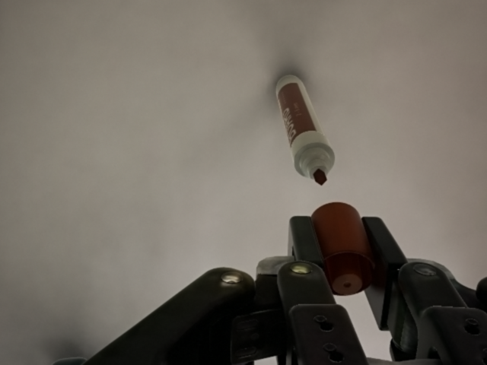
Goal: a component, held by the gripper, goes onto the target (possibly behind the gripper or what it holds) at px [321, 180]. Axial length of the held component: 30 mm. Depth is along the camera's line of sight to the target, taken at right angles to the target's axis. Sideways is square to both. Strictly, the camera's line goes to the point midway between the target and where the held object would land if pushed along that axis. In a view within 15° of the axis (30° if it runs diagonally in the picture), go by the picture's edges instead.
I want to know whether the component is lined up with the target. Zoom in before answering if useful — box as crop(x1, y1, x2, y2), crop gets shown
crop(280, 150, 440, 310)
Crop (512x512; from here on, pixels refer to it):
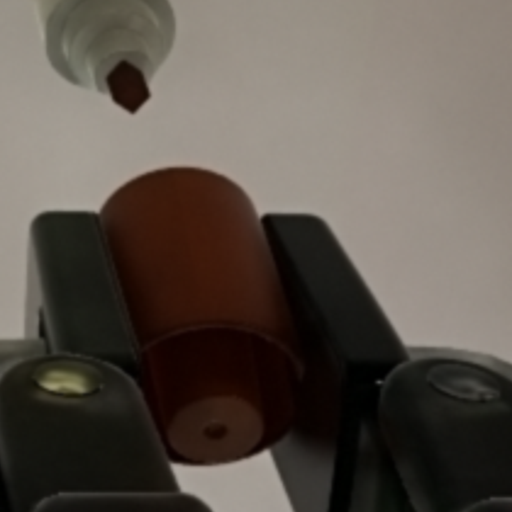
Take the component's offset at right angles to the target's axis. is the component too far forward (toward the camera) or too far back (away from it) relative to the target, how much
too far back, 1.6 mm
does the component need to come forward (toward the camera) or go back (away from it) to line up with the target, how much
forward, 1.6 mm
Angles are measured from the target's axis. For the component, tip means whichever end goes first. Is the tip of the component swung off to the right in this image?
Yes.
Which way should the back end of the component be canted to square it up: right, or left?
It should be canted right.
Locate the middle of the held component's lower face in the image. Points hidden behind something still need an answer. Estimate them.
(175, 231)
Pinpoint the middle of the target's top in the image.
(132, 99)
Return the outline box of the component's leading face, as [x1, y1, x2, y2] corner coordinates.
[92, 165, 259, 294]
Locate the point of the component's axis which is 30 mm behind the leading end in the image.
(215, 428)
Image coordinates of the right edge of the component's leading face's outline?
(256, 209)
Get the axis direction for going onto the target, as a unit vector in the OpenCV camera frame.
[-0.03, -0.50, 0.86]
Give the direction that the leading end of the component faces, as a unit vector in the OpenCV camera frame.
[0.03, -0.55, 0.83]
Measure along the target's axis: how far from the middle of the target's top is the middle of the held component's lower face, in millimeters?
26.5 mm
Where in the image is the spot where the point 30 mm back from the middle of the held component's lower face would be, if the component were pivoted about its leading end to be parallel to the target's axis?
(238, 415)
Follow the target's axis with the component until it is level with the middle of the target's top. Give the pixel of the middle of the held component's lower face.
(133, 110)
